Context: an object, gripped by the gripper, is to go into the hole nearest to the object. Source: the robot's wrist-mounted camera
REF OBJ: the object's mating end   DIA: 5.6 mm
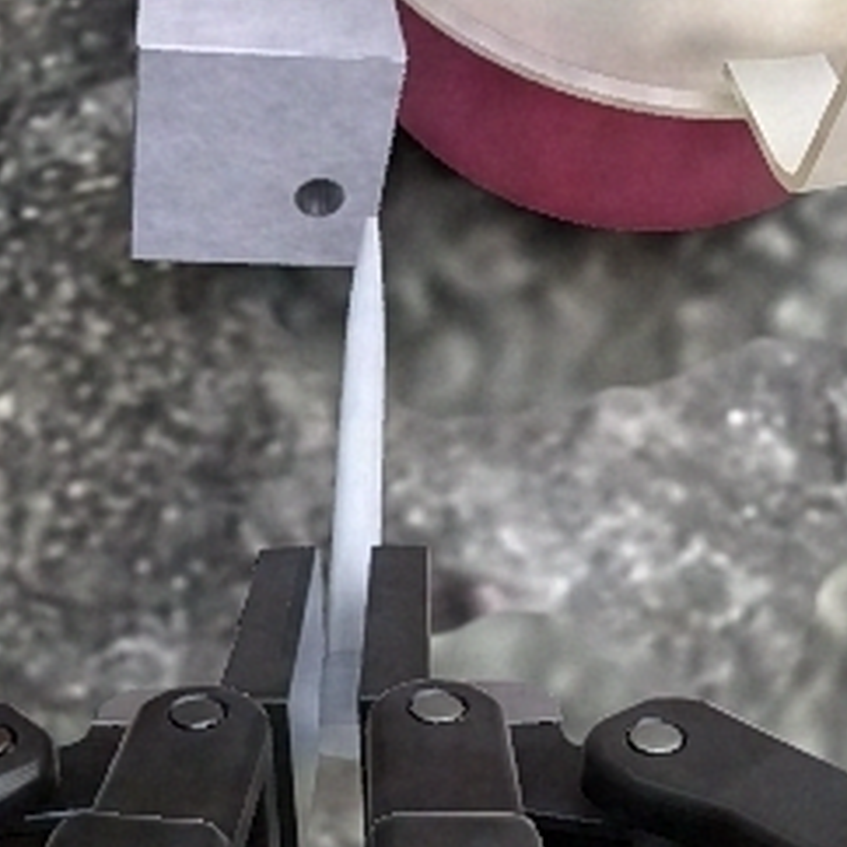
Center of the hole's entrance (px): (319, 197)
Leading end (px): (370, 222)
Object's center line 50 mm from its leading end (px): (358, 481)
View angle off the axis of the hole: 40 deg
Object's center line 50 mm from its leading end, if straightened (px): (411, 468)
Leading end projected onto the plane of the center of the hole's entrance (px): (363, 182)
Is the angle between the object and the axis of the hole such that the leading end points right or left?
Right
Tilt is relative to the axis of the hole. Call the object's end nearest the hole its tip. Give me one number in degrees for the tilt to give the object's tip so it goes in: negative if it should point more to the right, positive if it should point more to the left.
+8°
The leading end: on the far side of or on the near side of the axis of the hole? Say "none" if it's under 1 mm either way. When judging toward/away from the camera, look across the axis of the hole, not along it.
Near side
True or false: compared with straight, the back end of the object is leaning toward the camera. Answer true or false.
false
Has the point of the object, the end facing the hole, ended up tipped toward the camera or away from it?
Toward the camera
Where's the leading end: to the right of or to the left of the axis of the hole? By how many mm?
Right, 7.5 mm
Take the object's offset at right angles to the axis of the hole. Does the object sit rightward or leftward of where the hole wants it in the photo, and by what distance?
Rightward, 7.5 mm
